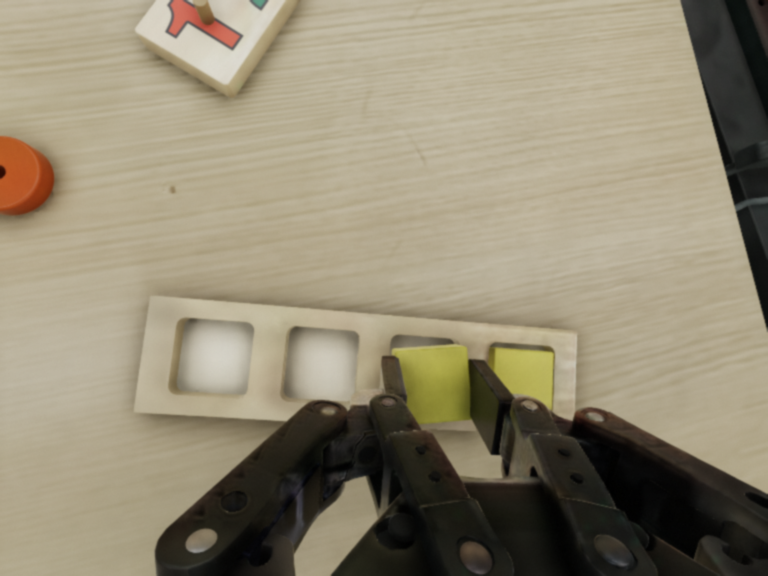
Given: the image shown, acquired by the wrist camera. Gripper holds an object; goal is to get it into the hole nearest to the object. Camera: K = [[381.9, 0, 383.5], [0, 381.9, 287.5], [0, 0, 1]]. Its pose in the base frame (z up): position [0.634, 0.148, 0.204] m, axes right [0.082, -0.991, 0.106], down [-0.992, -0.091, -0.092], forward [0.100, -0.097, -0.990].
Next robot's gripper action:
Roll the object 8° clockwise, as seen from its back end. Then slide it straight in.

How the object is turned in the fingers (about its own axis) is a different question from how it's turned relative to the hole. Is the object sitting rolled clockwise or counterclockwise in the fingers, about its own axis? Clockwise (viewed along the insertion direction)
Counterclockwise

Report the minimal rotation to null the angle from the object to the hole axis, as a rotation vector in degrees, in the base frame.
[1, 0, 0]

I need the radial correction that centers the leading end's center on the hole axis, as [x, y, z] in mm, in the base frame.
[1.3, -1.6, 0.0]

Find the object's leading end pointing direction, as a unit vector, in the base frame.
[0.01, -0.02, -1.00]

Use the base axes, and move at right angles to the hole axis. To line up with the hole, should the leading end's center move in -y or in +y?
-y

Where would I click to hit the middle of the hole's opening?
[423, 372]

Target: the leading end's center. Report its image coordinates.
[426, 379]

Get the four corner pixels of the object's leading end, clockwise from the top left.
[391, 348], [456, 343], [461, 410], [395, 416]

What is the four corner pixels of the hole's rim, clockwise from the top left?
[390, 333], [460, 339], [456, 412], [385, 407]

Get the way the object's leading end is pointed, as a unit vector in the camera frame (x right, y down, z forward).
[-0.09, 0.09, 0.99]

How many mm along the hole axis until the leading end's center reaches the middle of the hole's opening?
Unclear from nearly end-on: roughly 5 to 26 mm. A look from the side would help.

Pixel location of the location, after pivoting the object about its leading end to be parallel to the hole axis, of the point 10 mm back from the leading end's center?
[431, 383]

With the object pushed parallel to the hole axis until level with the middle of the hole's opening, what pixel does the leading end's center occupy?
[420, 375]
